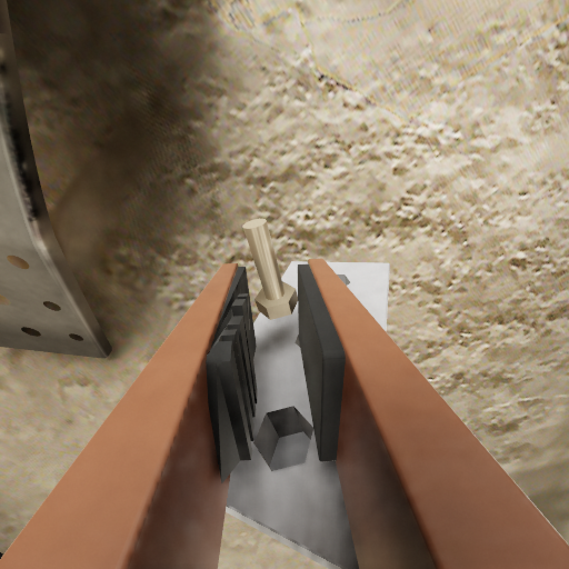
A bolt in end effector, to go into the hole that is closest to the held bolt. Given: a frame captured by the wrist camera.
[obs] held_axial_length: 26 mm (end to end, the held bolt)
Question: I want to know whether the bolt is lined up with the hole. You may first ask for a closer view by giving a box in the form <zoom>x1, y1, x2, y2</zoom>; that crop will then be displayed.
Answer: <zoom>160, 190, 380, 410</zoom>
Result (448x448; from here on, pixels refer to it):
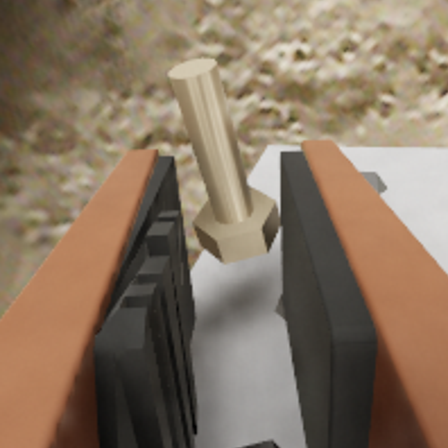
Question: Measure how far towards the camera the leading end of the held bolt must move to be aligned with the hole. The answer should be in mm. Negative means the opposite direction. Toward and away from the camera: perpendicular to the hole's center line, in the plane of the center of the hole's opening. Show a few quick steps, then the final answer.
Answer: Leading end at (241, 235), hole at (318, 300)
Gap along the axis ≈ 15.9 mm
Pushed straight in, it lands at (262, 305)
Its miss has a component of 7.9 px farther from the camera
Scale that way ≈ 4.69 px/mm
Offset = 7.9 / 4.69 = 1.7 mm
Answer: 1.7
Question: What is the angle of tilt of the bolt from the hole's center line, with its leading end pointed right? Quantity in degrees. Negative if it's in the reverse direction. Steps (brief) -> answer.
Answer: Leading end at (241, 235)
20 mm back along its center line: (205, 113)
If it were straight, that would be at (204, 115)
The difference has a component of 0.9 px right
At about 8.07 px/mm, that's 0.9 / 8.07 = 0.1 mm
Its tail end leans asin(0.1 / 20) = 0° that way
Answer: 0
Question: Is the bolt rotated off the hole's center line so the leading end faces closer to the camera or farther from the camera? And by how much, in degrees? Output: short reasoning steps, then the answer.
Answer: Leading end at (241, 235)
20 mm back along its center line: (205, 113)
If it were straight, that would be at (204, 115)
The difference has a component of 1.2 px farther from the camera
At about 3.48 px/mm, that's 1.2 / 3.48 = 0.3 mm
Its tail end leans asin(0.3 / 20) = 1° that way, so its leading end points closer to the camera
Answer: closer, 1°
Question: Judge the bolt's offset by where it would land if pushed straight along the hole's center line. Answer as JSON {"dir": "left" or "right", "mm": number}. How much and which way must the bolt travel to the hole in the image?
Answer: {"dir": "right", "mm": 9.2}
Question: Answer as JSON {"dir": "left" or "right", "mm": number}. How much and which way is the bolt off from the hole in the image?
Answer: {"dir": "left", "mm": 9.2}
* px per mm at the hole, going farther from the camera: 4.8
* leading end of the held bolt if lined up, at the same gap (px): (304, 227)
